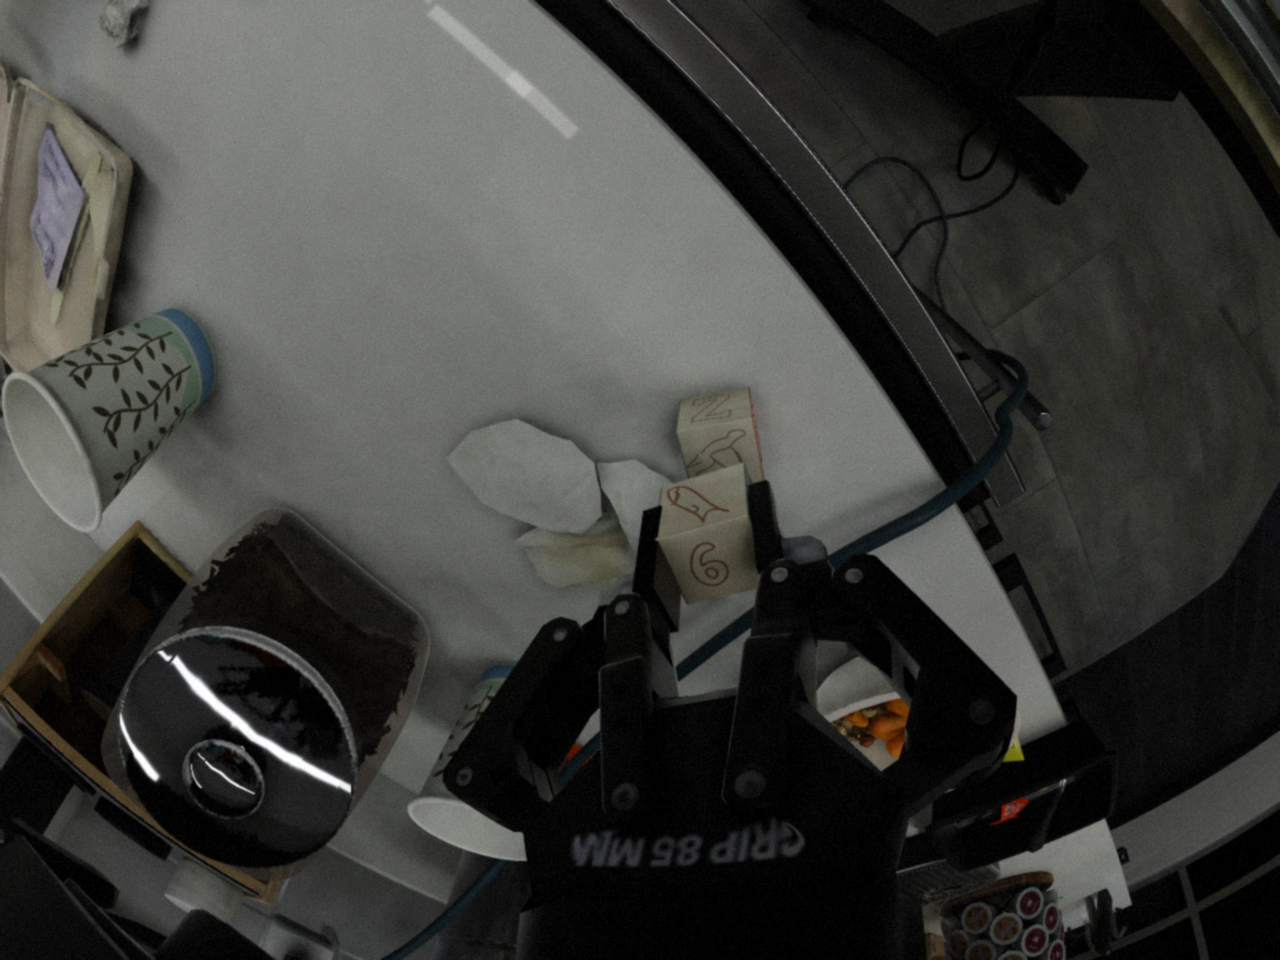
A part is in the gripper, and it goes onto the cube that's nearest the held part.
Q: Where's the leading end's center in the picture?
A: (716, 507)
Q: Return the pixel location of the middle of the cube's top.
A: (721, 457)
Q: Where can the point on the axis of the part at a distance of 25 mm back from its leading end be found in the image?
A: (716, 554)
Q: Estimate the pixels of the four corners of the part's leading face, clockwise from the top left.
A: (660, 486), (744, 461), (769, 527), (691, 548)
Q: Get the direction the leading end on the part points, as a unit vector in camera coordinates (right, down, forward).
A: [0.11, -0.55, 0.83]
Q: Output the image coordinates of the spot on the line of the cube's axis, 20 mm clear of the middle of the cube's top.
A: (721, 485)
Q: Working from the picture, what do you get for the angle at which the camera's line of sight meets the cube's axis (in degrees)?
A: 31 deg
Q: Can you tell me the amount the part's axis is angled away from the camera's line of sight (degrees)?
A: 36 deg
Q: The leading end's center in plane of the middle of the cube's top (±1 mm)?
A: No
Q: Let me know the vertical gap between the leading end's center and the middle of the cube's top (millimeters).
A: 31 mm
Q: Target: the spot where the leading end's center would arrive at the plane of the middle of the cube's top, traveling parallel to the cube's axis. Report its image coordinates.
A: (717, 460)
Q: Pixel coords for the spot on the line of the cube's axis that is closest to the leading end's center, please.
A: (721, 504)
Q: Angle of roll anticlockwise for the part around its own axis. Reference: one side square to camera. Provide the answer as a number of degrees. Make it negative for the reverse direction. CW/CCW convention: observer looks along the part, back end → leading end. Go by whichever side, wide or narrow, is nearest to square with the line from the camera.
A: 19
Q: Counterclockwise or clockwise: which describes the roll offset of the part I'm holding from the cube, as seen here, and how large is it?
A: Counterclockwise, 9°.
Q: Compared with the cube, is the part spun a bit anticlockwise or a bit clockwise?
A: anticlockwise
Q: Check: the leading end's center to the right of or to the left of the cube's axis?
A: Left
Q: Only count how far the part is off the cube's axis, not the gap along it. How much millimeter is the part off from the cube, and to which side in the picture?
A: 2 mm to the left
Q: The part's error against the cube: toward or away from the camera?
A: Away
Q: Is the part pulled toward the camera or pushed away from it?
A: pushed
